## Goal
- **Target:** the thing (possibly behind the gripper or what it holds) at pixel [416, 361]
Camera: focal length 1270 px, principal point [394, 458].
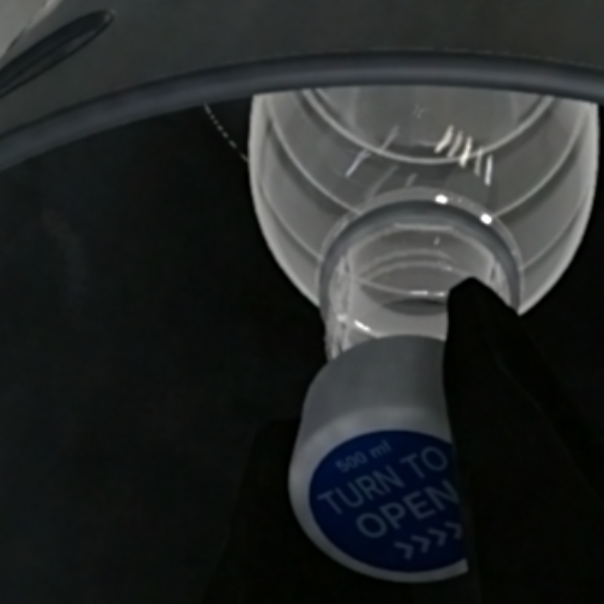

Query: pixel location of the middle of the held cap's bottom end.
[413, 427]

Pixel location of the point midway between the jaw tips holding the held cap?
[431, 389]

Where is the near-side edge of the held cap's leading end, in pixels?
[417, 334]

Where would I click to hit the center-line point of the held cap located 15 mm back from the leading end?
[402, 497]

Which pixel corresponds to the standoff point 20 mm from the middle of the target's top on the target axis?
[413, 452]

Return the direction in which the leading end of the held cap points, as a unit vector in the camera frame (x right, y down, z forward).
[0.11, -0.62, 0.77]

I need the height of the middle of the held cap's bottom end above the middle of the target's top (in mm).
12.4 mm

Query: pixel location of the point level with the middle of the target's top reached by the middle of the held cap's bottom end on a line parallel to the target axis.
[415, 372]

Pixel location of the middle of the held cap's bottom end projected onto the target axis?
[414, 416]

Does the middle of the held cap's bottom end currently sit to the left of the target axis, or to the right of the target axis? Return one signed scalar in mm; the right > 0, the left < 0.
-0.1

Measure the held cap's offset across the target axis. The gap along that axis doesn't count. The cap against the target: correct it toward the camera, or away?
toward the camera

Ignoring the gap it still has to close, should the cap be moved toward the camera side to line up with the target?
Yes

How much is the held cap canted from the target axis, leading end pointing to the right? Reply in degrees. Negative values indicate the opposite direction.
4.1

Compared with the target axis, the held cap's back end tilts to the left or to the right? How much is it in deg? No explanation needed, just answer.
left, 4.1°

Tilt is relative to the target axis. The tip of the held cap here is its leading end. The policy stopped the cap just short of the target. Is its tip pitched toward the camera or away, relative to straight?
Its tip is pitched away from the camera.

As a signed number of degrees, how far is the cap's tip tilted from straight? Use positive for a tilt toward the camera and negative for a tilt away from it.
-3.0°
